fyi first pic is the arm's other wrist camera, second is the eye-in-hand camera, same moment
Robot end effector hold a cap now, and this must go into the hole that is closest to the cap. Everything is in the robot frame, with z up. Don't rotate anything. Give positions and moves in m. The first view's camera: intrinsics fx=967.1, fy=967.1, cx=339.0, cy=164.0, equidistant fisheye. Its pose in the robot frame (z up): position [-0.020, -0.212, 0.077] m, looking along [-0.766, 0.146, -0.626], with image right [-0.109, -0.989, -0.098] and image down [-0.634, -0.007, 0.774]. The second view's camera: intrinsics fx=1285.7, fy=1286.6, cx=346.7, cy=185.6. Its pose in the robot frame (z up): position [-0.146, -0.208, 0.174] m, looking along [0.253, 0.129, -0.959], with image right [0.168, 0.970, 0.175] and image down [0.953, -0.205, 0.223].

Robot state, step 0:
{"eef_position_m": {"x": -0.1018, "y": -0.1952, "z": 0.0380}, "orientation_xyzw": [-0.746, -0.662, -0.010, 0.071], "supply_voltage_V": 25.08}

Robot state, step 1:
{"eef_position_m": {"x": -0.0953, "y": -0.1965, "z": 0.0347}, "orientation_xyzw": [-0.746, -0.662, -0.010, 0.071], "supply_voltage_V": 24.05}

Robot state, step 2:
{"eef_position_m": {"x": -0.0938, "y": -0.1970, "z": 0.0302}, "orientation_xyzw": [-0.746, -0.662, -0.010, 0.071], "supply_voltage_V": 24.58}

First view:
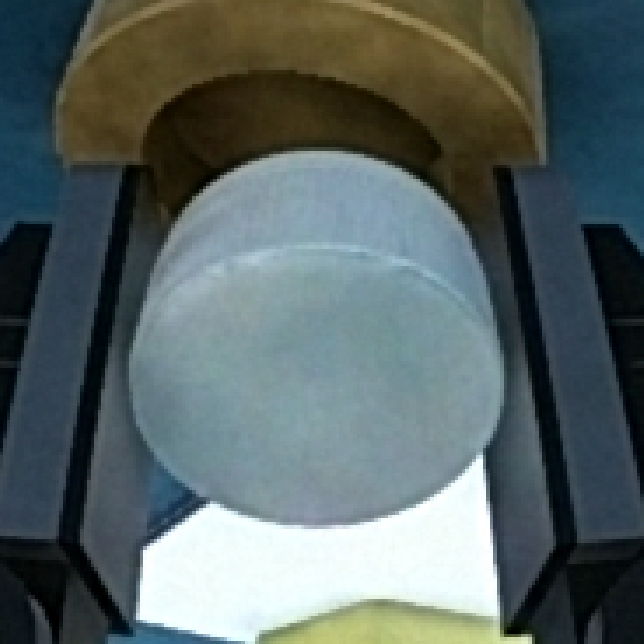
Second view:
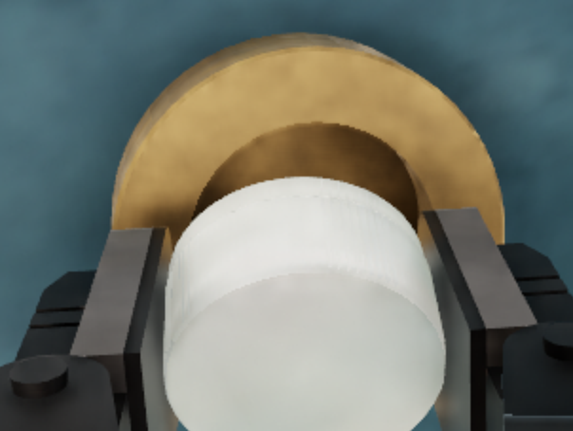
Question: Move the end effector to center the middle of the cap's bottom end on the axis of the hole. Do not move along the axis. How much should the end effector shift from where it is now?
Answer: {"x": 0.0005, "y": 0.0040, "z": 0.0000}

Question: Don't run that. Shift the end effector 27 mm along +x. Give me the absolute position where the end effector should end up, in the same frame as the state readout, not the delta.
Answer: {"x": -0.0668, "y": -0.1970, "z": 0.0302}
